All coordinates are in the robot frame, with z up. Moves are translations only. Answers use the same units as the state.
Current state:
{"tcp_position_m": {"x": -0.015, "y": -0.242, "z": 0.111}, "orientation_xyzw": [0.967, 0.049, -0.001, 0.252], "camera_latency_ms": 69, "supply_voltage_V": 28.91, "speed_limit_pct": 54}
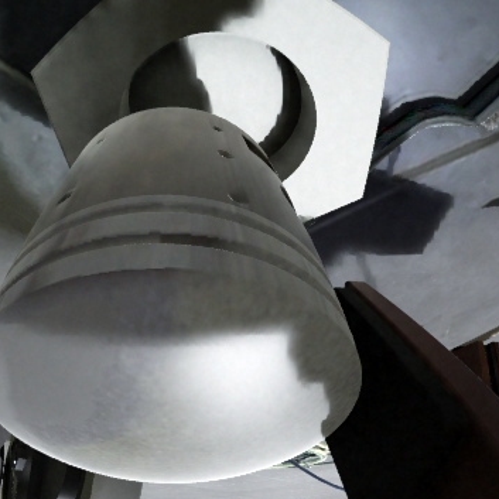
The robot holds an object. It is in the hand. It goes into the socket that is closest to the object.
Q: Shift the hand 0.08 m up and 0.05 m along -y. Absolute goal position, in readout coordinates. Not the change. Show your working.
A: Now at {"x": -0.015, "y": -0.242, "z": 0.111}
Move by {"x": 0.000, "y": -0.050, "z": 0.080}
x: -0.015 + 0.000 = -0.015
y: -0.242 - 0.050 = -0.292
z: 0.111 + 0.080 = 0.191
=> {"x": -0.015, "y": -0.292, "z": 0.191}
